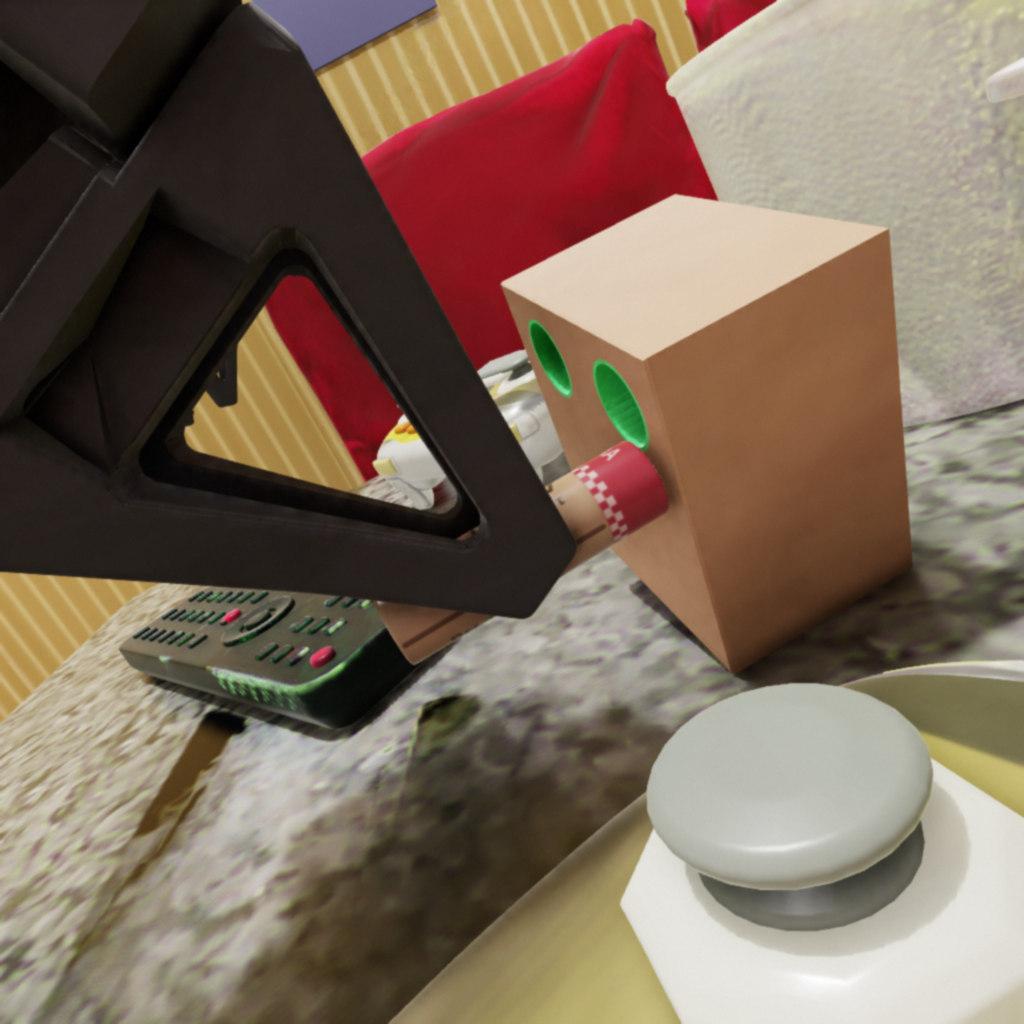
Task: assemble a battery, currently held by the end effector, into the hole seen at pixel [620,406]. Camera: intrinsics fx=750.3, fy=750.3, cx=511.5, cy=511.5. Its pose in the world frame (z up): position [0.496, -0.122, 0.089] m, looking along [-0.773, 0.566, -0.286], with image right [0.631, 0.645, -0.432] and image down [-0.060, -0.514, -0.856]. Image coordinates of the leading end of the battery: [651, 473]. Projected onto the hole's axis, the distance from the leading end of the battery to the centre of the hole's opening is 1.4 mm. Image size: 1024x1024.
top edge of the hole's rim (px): [597, 365]
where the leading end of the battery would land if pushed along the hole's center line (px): [658, 469]

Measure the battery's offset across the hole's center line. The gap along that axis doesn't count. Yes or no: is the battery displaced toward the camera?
Yes

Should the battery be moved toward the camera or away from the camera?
away from the camera
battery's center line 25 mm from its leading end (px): [525, 548]

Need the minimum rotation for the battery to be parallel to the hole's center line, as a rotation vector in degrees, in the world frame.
[-1, 1, 0]
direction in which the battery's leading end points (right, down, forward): [0.86, -0.50, 0.12]
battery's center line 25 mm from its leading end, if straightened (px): [523, 544]

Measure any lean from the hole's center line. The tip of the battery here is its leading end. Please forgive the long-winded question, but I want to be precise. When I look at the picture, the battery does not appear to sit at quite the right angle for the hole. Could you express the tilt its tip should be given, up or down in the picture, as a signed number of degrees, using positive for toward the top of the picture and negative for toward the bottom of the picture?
-1.5°

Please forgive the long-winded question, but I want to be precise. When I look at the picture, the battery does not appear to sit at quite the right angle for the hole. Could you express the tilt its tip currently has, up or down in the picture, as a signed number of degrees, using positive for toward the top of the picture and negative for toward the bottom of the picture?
+1.5°

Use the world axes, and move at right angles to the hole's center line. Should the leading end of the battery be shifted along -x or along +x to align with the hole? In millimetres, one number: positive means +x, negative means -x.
-4.6
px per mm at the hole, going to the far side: 1.9

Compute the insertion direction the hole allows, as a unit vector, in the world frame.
[0.48, 0.88, 0.00]

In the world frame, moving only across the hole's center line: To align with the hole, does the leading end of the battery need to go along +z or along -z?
+z
